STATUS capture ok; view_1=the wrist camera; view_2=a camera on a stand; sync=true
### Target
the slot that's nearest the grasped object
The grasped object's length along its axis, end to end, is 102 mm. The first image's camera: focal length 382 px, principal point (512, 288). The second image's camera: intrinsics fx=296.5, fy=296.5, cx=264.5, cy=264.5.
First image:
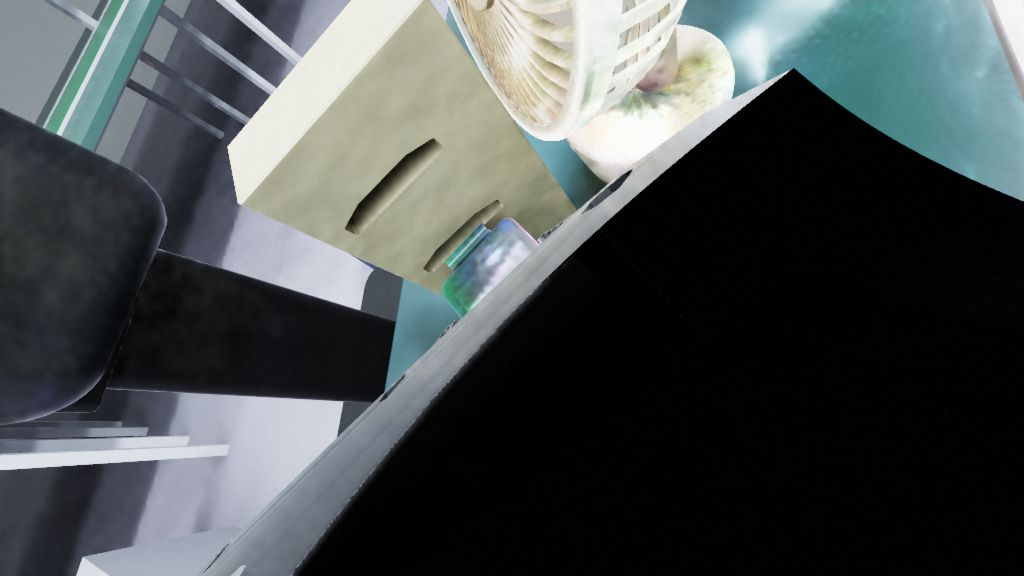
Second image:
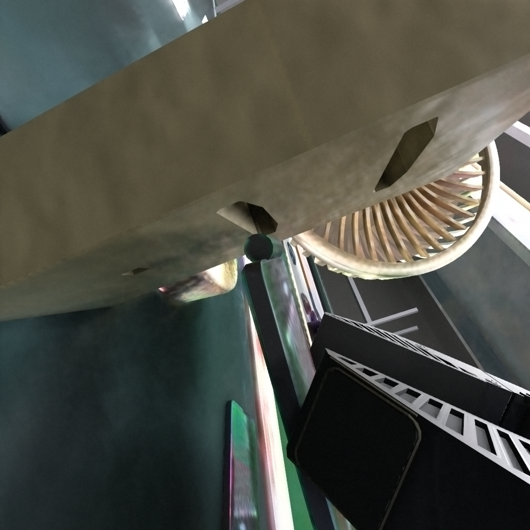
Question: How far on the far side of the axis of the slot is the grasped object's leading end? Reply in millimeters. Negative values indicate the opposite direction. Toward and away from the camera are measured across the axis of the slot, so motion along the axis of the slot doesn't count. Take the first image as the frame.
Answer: 0

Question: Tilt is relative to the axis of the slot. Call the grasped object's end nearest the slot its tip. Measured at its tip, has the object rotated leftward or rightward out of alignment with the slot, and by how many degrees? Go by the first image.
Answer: Leftward, 6°

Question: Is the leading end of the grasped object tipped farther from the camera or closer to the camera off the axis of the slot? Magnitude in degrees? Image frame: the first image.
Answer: closer, 3 deg
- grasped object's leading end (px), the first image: (465, 242)
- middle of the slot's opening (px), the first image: (461, 236)
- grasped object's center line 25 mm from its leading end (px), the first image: (493, 275)
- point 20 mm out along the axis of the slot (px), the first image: (478, 263)
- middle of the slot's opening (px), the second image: (257, 222)
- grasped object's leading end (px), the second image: (262, 235)
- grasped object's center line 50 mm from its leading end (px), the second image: (304, 380)
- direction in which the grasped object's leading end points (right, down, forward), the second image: [-0.28, -0.96, 0.00]
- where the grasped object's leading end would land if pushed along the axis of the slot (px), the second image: (257, 222)
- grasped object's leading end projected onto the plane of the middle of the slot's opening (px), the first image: (461, 236)
